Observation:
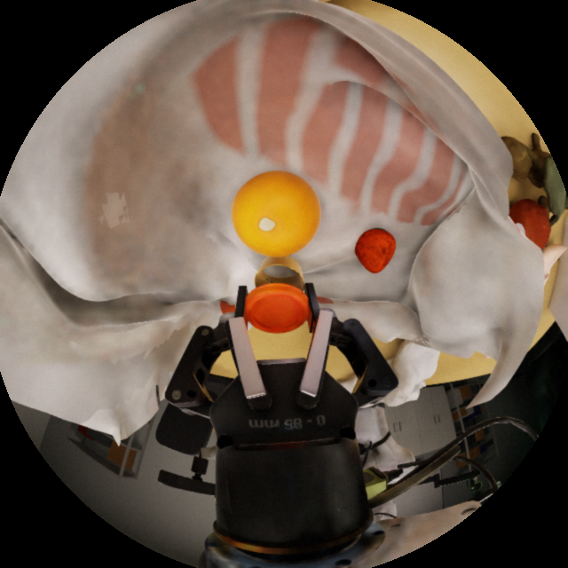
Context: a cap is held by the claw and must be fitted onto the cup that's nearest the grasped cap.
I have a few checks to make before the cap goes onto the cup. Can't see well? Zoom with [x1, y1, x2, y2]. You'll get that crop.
[240, 220, 350, 330]
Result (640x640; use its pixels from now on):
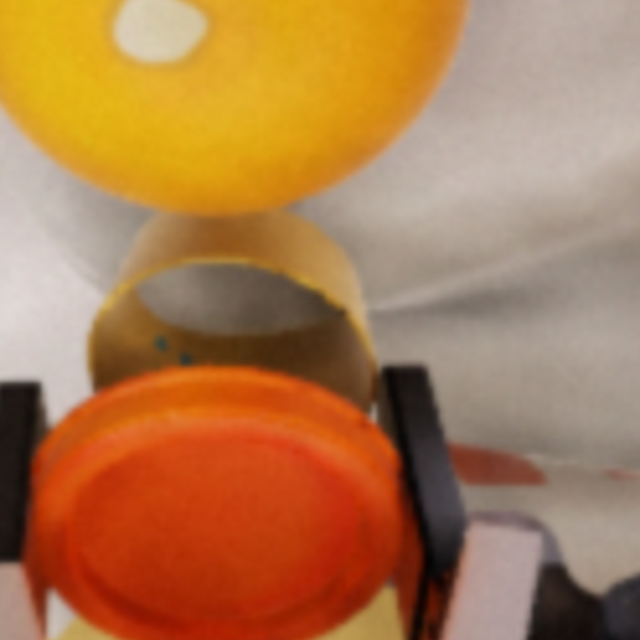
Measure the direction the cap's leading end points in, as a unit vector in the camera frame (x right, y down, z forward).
[-0.04, -0.62, 0.79]
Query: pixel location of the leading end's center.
[217, 507]
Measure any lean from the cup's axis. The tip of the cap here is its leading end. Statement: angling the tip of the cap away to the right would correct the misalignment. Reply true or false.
true
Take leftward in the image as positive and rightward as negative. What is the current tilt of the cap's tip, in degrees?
7°
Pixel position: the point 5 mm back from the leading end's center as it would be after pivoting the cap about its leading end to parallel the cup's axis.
[213, 534]
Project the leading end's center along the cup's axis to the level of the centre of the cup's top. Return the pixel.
[236, 379]
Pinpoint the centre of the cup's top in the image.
[231, 376]
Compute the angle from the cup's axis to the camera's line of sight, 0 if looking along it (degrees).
40°
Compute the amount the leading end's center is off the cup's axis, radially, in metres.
0.0009 m
